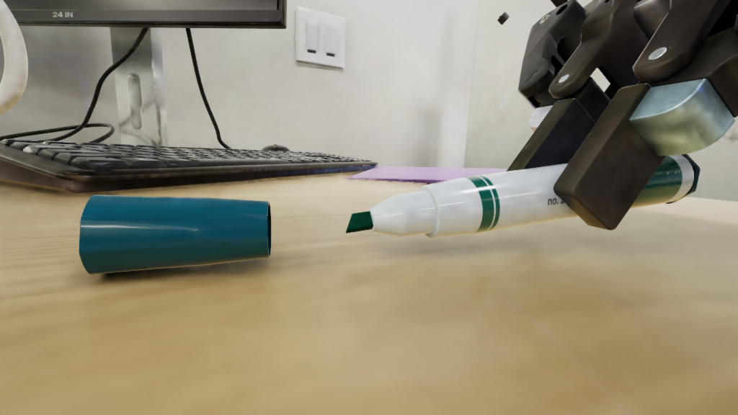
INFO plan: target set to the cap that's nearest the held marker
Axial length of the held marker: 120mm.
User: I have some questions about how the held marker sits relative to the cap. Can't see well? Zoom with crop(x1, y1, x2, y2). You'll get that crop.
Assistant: crop(210, 130, 430, 350)
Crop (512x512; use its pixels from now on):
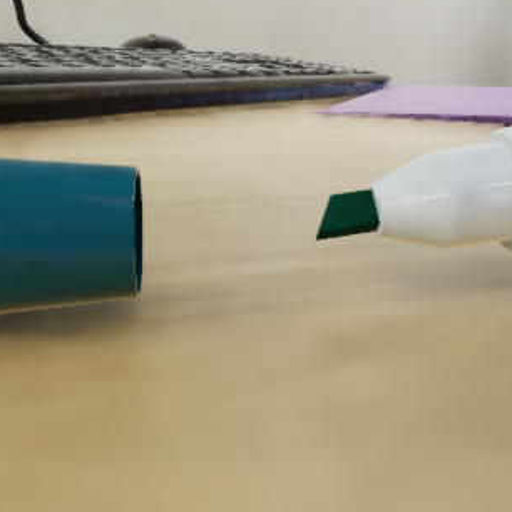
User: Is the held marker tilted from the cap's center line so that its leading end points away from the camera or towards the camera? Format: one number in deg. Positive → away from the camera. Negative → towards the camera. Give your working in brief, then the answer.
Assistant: If it were straight, the held marker would be seen about 100° from end-on
It's seen about 99° from end-on
Its tail end leans 100 - 99 = 1° towards the camera, so its leading end points away from the camera
Answer: 1
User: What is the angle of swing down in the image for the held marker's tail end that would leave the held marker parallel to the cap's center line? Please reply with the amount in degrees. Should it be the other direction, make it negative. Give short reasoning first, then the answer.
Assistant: Leading end at (314, 226)
20 mm back along its center line: (471, 202)
If it were straight, that would be at (472, 222)
The difference has a component of 19.8 px up in the image
At about 8.05 px/mm, that's 19.8 / 8.05 = 2.5 mm
Its tail end leans asin(2.5 / 20) = 7° that way, so its leading end points down in the image
Answer: 7
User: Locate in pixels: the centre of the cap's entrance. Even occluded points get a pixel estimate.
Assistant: (138, 231)
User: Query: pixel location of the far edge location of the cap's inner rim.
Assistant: (142, 231)
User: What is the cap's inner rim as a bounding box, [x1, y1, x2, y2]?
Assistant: [133, 170, 142, 293]
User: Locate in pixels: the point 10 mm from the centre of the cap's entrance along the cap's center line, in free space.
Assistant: (234, 228)
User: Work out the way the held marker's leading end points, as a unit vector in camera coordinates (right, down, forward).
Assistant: [-0.96, 0.13, -0.24]
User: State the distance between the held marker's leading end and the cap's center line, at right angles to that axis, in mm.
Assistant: 3.7 mm
